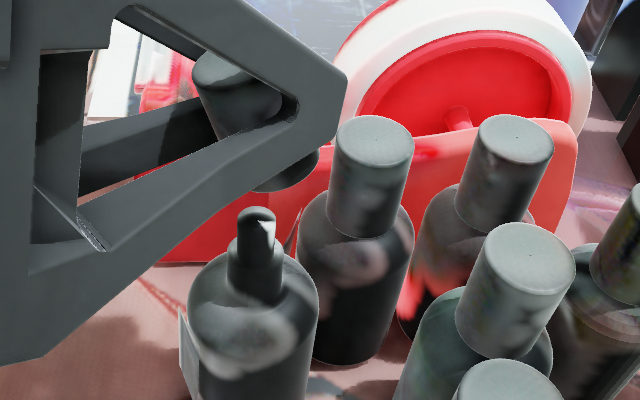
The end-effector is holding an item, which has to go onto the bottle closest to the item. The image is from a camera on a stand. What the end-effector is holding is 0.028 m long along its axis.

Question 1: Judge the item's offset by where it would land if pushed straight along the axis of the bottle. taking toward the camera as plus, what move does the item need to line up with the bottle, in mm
+9.3 mm
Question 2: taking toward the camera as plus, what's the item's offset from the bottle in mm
-9.3 mm
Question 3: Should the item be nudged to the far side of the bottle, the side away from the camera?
No
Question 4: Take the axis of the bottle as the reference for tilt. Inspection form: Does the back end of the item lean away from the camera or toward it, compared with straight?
The back end leans 4° away from the camera.
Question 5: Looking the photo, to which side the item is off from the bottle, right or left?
Right
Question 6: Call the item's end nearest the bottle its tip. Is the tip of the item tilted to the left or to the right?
The tip is tilted to the right.
